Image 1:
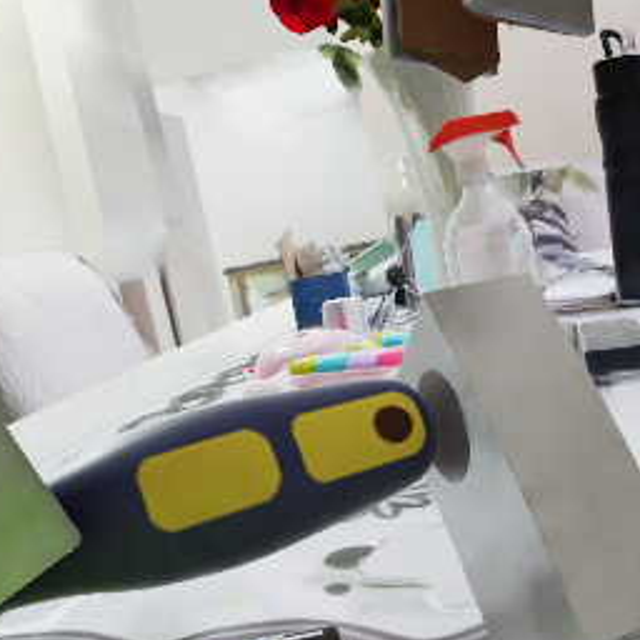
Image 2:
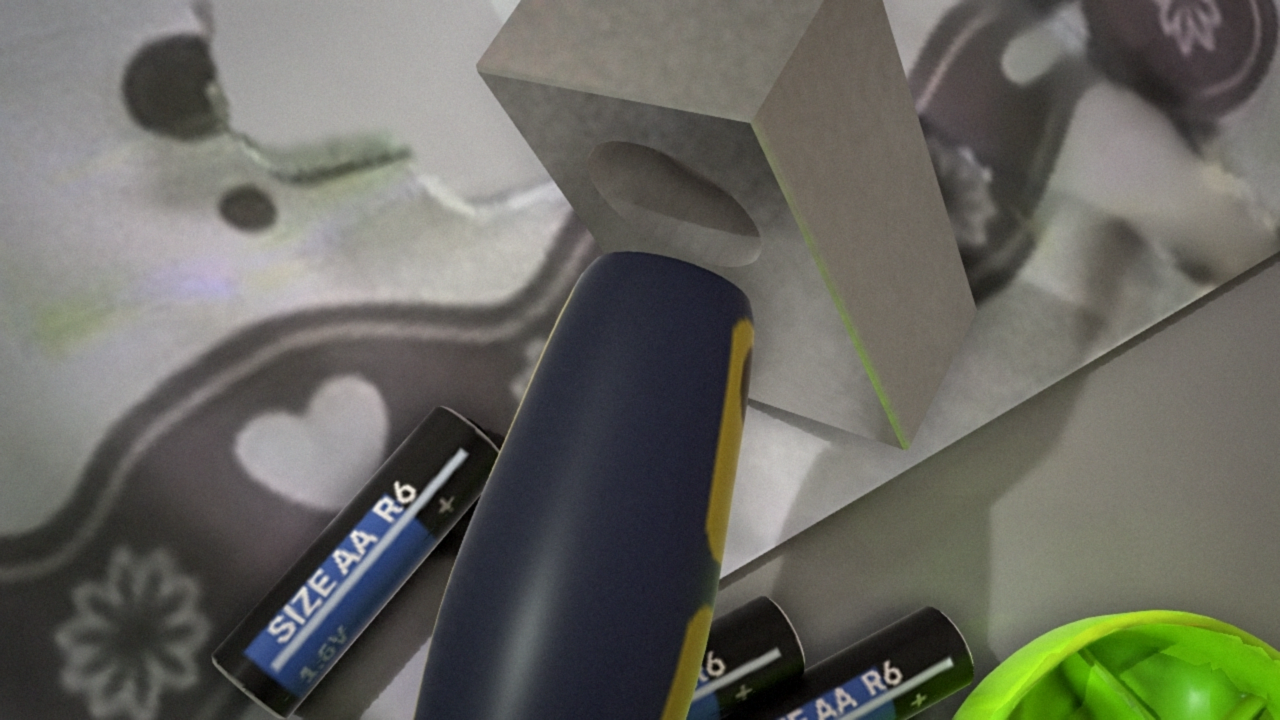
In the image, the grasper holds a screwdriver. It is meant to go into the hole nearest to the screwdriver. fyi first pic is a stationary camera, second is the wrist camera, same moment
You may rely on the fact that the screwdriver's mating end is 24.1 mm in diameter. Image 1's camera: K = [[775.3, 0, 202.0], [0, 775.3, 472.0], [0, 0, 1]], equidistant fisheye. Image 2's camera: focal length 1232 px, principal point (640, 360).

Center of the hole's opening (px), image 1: (442, 426)
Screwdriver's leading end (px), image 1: (410, 427)
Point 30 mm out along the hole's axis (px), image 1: (310, 460)
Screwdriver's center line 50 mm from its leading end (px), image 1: (184, 497)
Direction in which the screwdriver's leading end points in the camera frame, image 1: [0.91, -0.27, 0.32]
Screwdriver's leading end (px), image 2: (674, 277)
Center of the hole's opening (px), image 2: (672, 206)
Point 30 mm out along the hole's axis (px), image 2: (552, 406)
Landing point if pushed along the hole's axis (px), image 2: (709, 219)
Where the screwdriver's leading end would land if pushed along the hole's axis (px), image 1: (449, 417)
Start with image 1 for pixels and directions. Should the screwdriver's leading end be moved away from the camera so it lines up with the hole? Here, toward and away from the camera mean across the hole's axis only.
Yes
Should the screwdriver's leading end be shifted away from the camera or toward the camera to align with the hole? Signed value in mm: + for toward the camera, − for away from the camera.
-5.0
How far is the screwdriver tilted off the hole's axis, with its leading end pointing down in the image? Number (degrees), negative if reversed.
-2
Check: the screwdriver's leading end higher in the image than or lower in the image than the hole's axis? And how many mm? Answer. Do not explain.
Higher, 1.5 mm
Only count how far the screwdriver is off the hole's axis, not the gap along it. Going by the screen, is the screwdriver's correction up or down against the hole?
The correction is down on the screen.
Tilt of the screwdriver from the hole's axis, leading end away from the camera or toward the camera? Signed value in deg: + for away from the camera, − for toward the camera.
13
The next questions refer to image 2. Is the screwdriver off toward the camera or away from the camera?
toward the camera
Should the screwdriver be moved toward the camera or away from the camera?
away from the camera
